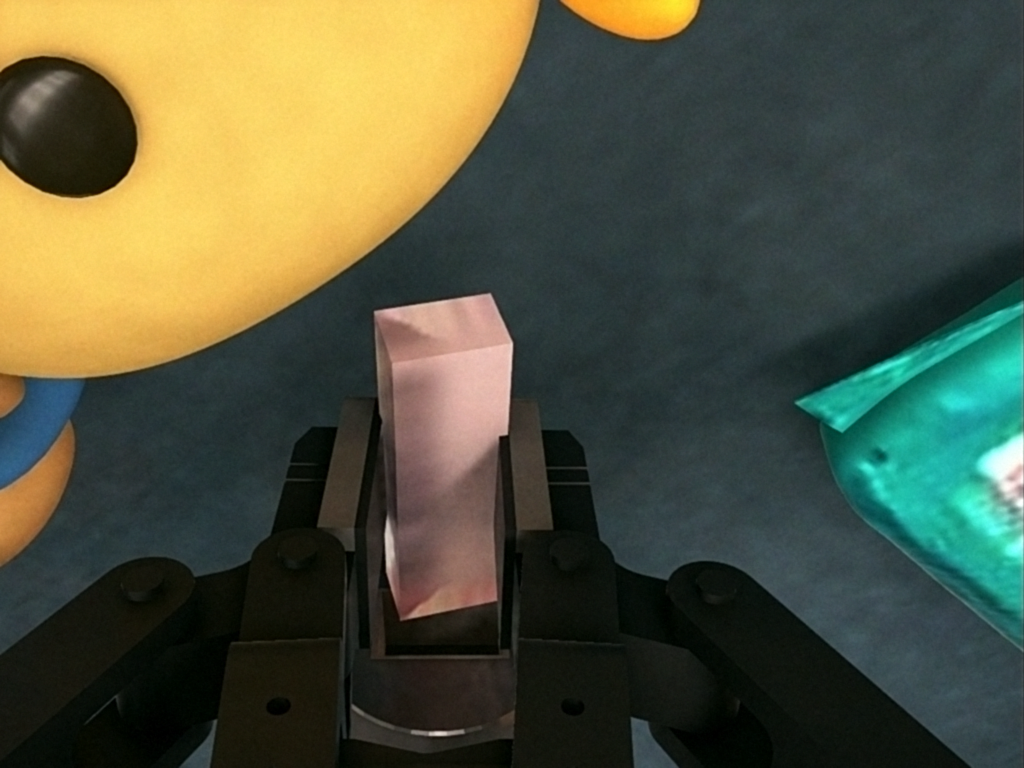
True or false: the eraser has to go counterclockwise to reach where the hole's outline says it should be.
False.
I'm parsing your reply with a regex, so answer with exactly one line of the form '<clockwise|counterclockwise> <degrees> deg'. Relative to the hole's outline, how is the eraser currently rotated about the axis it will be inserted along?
counterclockwise 16 deg
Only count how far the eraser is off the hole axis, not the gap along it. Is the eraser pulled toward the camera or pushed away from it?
pushed
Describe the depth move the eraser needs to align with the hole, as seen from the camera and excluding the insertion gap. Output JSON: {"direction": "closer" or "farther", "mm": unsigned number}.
{"direction": "closer", "mm": 5.9}
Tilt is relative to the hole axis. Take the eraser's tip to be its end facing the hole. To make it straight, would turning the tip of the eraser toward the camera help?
Yes
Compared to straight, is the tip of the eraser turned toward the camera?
No
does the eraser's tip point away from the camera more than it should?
yes
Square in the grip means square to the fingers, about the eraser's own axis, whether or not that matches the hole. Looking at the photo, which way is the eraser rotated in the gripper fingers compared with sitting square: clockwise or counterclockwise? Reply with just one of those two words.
counterclockwise
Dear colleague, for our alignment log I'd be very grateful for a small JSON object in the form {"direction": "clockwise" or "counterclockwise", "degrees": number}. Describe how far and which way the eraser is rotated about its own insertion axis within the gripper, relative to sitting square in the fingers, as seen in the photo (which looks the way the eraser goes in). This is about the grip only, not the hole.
{"direction": "counterclockwise", "degrees": 16}
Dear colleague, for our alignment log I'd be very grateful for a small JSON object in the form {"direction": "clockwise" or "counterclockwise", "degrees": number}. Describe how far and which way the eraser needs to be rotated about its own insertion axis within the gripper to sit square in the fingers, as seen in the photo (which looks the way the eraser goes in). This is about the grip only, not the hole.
{"direction": "clockwise", "degrees": 16}
